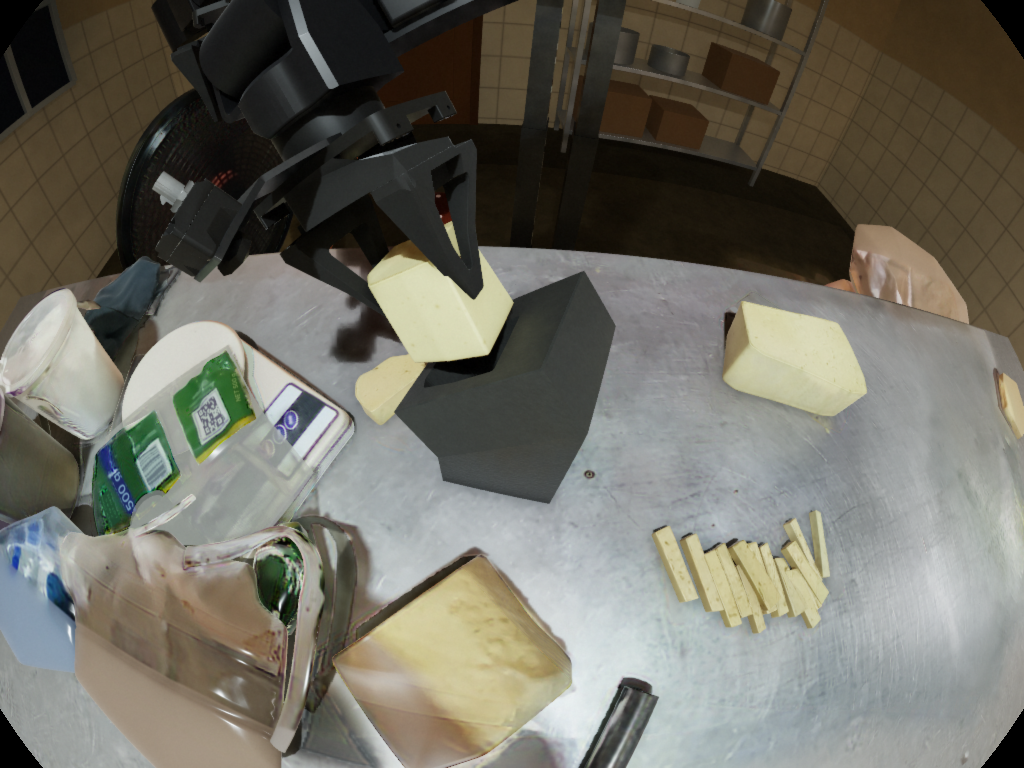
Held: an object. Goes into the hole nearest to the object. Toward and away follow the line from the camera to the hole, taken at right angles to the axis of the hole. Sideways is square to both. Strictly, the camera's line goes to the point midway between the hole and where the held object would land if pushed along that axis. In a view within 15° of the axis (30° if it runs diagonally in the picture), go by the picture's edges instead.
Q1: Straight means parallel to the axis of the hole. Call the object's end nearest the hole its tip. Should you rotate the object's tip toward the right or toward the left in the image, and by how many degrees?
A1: Toward the right, 6°

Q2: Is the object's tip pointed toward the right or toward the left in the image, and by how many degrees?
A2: Toward the left, 6°

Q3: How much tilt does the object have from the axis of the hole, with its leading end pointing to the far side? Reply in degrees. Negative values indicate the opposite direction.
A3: 7

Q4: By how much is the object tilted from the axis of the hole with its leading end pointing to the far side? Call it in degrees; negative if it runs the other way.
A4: 7

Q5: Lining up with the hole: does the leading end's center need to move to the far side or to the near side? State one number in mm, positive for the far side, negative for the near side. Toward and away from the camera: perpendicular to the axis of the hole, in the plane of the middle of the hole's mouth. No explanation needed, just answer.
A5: -7.4
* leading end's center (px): (460, 336)
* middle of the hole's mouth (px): (467, 355)
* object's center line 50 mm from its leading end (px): (417, 265)
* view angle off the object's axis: 66°
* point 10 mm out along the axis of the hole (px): (457, 342)
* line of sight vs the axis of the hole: 70°
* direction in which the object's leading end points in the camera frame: [0.42, 0.72, 0.55]
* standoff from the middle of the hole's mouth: 9.5 mm
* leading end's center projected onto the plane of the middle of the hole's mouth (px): (469, 348)
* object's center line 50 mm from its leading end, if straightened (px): (408, 269)
